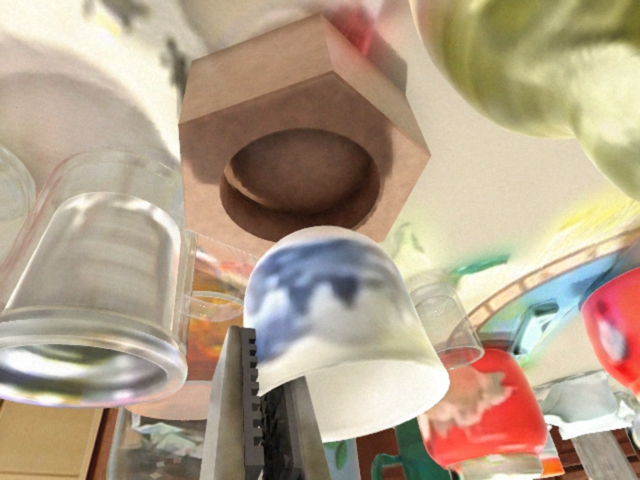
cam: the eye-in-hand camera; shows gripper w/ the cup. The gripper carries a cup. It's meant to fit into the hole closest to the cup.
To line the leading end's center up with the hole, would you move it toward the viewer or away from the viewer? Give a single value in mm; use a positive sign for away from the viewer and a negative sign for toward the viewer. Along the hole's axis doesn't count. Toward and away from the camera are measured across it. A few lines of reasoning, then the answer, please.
Leading end at (317, 261), hole at (301, 195)
Gap along the axis ≈ 19.7 mm
Pushed straight in, it lands at (312, 223)
Its miss has a component of 29.1 px away from the viewer
Scale that way ≈ 1.65 px/mm
Offset = 29.1 / 1.65 = 17.6 mm
Answer: -17.6
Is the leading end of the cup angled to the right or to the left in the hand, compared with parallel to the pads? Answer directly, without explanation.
Left
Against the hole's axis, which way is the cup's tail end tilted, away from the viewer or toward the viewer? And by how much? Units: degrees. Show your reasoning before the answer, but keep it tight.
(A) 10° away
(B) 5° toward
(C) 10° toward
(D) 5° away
Leading end at (317, 261)
50 mm back along its center line: (340, 383)
If it were straight, that would be at (332, 389)
The difference has a component of 4.0 px toward the viewer
At about 1.0 px/mm, that's 4.0 / 1.0 = 4.0 mm
Its tail end leans asin(4.0 / 50) = 5° that way, so its leading end points away from the viewer
Answer: B
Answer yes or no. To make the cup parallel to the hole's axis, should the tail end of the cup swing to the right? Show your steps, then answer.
Leading end at (317, 261)
50 mm back along its center line: (340, 383)
If it were straight, that would be at (332, 389)
The difference has a component of 9.0 px to the right
At about 3.19 px/mm, that's 9.0 / 3.19 = 2.8 mm
Its tail end leans asin(2.8 / 50) = 3° that way, so its leading end points to the left
Answer: No
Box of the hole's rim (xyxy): [219, 128, 379, 244]
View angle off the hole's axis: 45°
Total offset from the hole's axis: 17.9 mm
